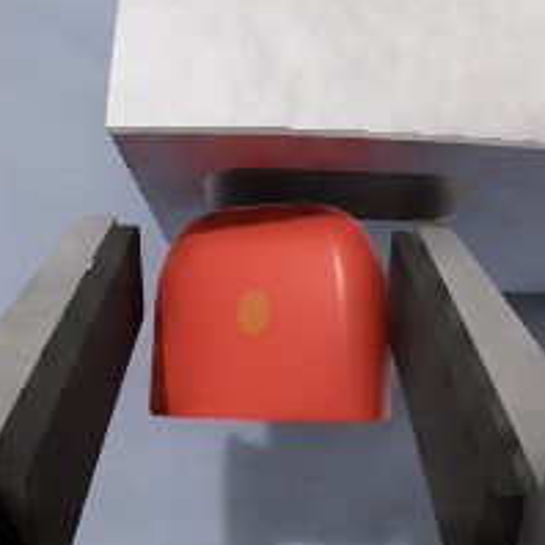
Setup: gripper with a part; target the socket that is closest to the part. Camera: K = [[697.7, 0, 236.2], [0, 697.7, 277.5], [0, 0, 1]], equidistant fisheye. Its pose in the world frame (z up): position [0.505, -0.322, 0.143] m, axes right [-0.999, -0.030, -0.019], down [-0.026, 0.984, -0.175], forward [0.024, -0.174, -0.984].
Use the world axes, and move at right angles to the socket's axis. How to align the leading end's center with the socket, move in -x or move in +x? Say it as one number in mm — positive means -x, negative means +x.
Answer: +8.0
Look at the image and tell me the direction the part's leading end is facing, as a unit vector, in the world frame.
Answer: [0.01, -1.00, 0.00]
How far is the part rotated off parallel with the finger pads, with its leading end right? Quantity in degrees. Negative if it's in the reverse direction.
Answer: 0
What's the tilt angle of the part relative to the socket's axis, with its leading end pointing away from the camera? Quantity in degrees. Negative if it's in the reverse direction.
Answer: 0
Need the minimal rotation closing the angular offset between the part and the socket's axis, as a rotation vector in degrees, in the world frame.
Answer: [0, 0, 0]
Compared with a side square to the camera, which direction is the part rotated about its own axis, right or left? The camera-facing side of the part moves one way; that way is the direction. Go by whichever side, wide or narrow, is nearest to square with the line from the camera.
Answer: Left
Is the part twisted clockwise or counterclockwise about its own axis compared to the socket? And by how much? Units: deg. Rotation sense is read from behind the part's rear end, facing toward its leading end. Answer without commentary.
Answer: Counterclockwise, 18°
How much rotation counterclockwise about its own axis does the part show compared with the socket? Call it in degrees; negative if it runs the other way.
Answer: +18
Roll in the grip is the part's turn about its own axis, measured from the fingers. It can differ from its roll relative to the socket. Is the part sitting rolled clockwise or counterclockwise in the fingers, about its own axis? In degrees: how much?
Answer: Counterclockwise, 18°
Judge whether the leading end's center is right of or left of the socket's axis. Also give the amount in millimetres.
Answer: Left, 7.9 mm
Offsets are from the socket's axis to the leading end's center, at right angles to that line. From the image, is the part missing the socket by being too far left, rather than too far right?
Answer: Yes
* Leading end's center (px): [274, 212]
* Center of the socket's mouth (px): [337, 197]
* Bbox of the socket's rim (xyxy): [199, 167, 488, 223]
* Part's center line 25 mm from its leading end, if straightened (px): [269, 414]
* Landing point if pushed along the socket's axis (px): [274, 195]
